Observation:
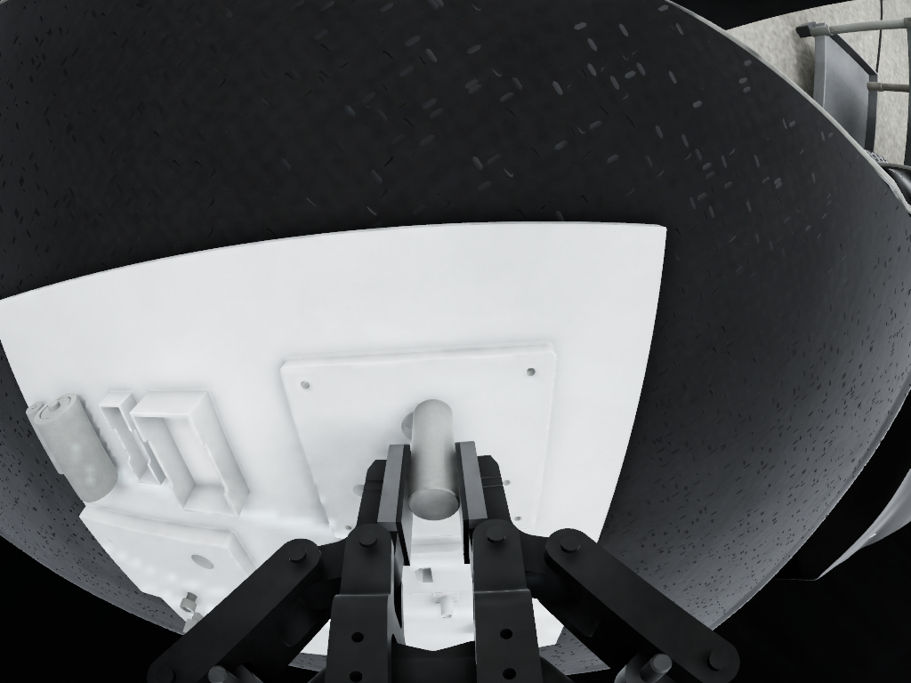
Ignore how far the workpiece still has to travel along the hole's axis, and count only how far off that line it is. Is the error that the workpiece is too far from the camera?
No

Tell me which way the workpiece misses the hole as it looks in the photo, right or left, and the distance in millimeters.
Right, 4.6 millimeters

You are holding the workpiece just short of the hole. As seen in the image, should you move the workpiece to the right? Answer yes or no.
No

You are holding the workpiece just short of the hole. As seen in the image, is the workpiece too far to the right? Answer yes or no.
Yes
